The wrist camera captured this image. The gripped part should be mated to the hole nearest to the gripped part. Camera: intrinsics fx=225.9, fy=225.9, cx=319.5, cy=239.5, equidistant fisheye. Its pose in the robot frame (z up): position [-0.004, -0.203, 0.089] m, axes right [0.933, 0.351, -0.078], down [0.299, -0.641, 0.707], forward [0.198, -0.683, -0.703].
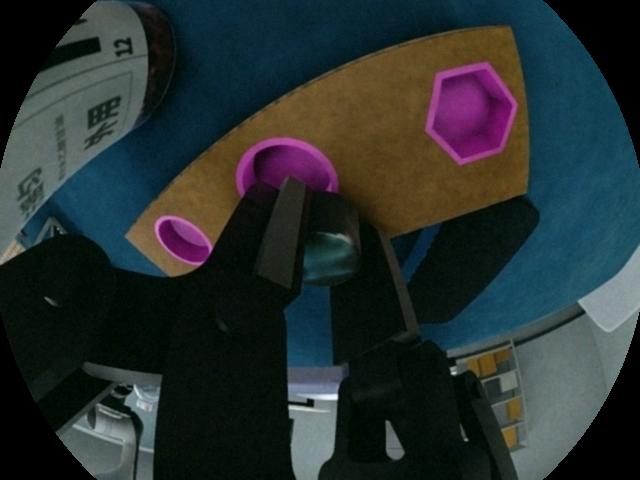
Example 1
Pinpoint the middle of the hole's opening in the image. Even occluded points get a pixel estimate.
(285, 187)
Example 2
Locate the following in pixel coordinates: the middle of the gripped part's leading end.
(322, 220)
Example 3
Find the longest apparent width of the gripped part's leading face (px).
71
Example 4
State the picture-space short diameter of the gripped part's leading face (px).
54
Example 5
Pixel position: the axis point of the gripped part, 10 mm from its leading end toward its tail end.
(320, 242)
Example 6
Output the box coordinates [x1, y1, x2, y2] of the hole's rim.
[242, 144, 331, 221]
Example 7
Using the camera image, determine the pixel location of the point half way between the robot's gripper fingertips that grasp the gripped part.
(321, 241)
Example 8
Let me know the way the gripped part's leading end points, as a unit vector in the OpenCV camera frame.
[0.07, -0.70, 0.71]
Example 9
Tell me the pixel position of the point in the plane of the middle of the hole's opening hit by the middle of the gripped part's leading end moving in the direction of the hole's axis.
(322, 215)
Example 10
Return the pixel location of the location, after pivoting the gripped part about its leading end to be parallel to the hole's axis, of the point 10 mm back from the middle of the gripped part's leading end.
(320, 242)
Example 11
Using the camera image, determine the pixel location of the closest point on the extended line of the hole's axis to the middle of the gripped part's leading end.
(283, 191)
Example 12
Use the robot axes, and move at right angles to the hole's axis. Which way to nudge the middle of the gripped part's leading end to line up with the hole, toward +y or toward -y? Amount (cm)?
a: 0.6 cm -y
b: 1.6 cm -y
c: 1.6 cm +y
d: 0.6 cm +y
d
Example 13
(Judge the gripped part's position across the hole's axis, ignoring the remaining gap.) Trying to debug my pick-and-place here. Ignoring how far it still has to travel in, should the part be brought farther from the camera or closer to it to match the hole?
Closer
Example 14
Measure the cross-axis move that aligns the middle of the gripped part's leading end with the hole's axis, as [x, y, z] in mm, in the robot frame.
[-14.3, 5.7, 0.0]
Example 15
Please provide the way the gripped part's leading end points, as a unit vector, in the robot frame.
[-0.01, -0.01, -1.00]
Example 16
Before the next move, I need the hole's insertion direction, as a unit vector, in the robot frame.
[0.00, 0.00, -1.00]
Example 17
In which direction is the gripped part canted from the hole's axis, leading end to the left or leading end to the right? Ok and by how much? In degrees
0°
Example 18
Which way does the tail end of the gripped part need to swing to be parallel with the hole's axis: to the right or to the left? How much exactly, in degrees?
0°
